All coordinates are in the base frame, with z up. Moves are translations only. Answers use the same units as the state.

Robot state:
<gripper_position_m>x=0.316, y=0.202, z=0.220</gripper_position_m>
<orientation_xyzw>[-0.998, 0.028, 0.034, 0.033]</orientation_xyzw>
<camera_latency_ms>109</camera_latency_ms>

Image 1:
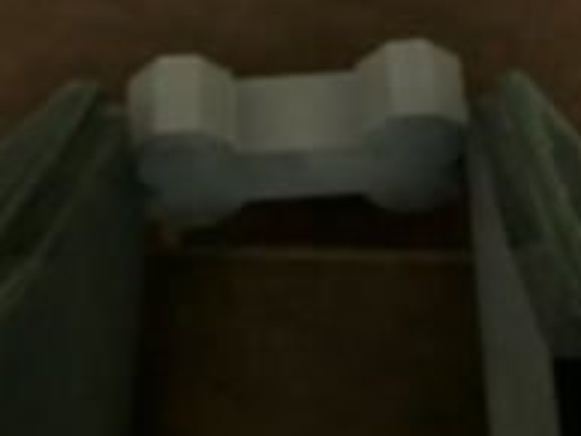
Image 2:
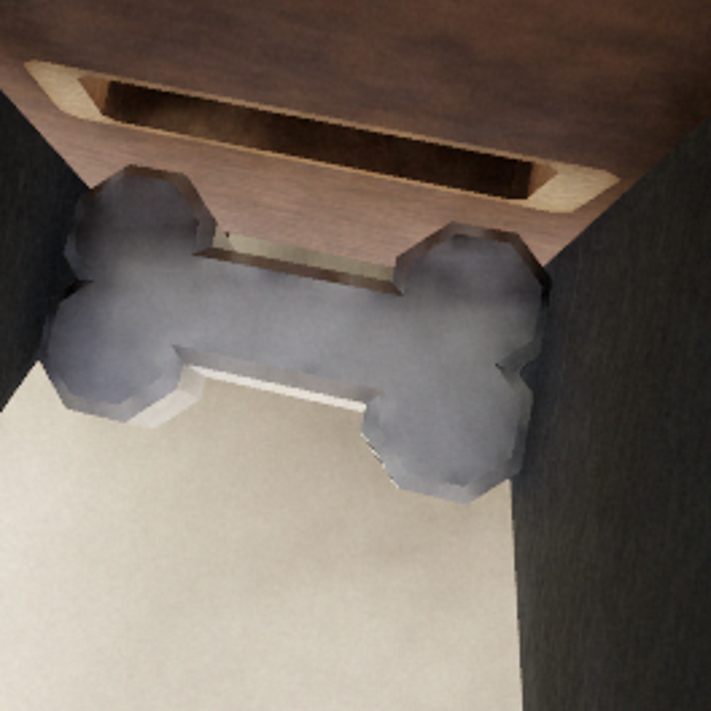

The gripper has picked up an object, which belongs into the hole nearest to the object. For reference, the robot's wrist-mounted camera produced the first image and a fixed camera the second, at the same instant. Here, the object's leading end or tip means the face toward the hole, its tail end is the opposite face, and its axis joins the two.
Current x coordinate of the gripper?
0.316

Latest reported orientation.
[-0.998, 0.028, 0.034, 0.033]
